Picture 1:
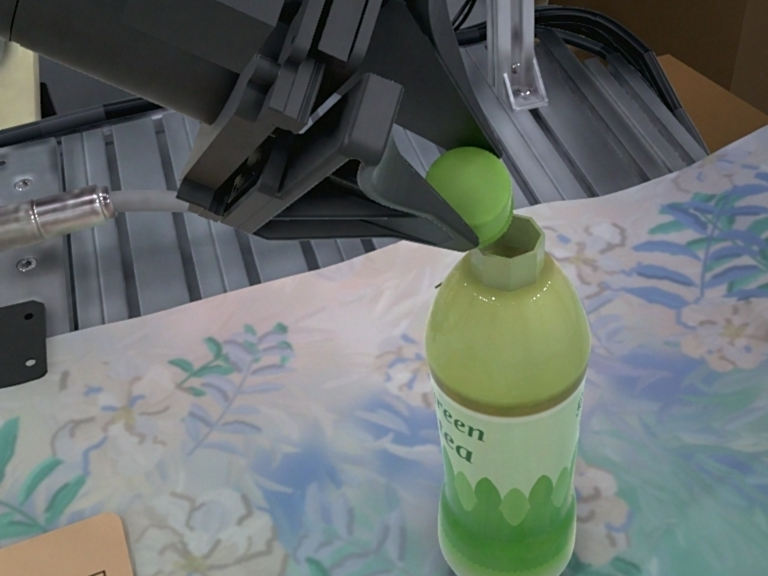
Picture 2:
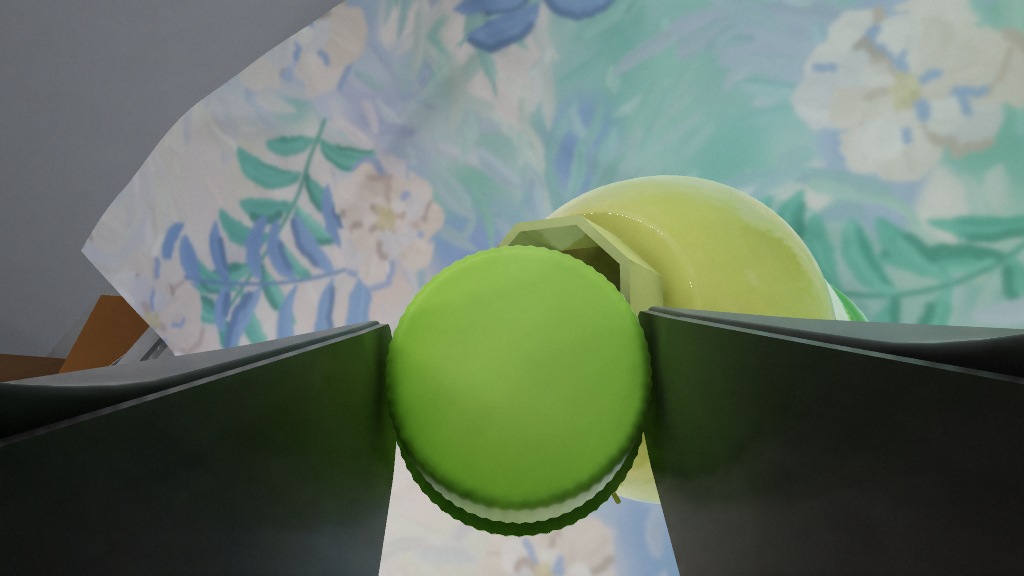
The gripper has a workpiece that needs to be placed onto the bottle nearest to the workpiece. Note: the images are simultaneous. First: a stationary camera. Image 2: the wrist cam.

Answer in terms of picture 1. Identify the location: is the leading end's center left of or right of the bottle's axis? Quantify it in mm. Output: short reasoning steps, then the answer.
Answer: Leading end at [467, 206], bottle at [507, 236]
Gap along the axis ≈ 10.5 mm
Pushed straight on, it lands at [467, 228]
Its miss has a component of 39.9 px left
Scale that way ≈ 2.78 px/mm
Offset = 39.9 / 2.78 = 14.4 mm
=> 14.4 mm left
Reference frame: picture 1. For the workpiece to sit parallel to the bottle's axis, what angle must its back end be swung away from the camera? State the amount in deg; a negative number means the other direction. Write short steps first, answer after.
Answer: If it were straight, the workpiece would be seen about 50° from end-on
It's seen about 21° from end-on
Its back end leans 50 - 21 = 29° toward the camera, so its leading end points away from the camera
=> 29
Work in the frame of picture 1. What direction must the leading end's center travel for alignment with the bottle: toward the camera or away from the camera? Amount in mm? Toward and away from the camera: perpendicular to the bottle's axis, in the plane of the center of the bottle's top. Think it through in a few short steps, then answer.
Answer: Picture 1: leading end at [467, 206], bottle at [507, 236]
Picture 2: leading end at [519, 405], bottle at [548, 302]
Let g be the gap along the axis, d the offset away from picture 1's camera, and s the offset to the right in picture 1
s ≈ -14.3 mm
In picture 1 it looks 10.5 mm out along the axis: 0.74 g + 0.67 d + 0.02 s = 10.5
In picture 2 it looks 14.0 mm across the axis (down is positive): 0.63 d - 0.78 s = 14.0
Solving: g = 10.5 mm, d = 4.5 mm
=> 4.5 mm toward
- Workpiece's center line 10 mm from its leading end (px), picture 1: [466, 195]
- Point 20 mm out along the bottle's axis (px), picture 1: [508, 193]
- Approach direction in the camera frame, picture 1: [0.08, 0.71, 0.70]
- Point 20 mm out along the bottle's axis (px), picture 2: [481, 280]
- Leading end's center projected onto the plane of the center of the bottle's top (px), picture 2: [552, 406]
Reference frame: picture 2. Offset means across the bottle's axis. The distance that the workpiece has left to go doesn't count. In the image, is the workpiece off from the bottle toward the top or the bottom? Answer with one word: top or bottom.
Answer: bottom
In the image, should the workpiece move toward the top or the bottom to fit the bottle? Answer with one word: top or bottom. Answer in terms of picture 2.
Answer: top
